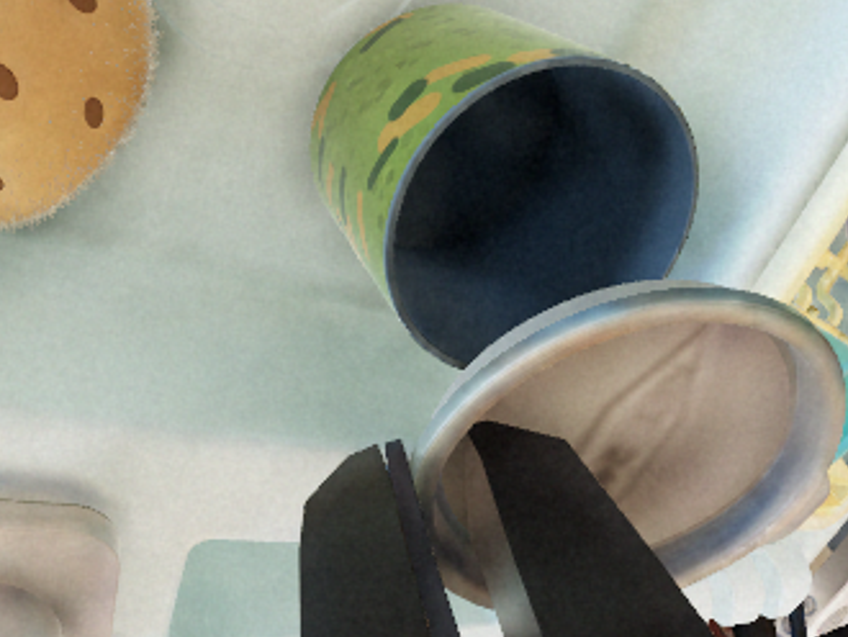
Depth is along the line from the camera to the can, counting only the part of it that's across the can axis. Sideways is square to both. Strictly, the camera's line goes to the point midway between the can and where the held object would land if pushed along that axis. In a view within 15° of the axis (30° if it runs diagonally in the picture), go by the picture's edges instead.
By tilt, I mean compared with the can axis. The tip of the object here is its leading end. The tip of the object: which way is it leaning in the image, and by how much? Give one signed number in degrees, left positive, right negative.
-12°

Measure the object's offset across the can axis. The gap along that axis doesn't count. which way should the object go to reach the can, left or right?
right

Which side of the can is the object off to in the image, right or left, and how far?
Left, 17 mm

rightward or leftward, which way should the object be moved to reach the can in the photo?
rightward

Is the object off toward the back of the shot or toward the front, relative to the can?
Toward the back

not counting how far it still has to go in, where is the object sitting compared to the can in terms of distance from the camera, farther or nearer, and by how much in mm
farther, 4 mm
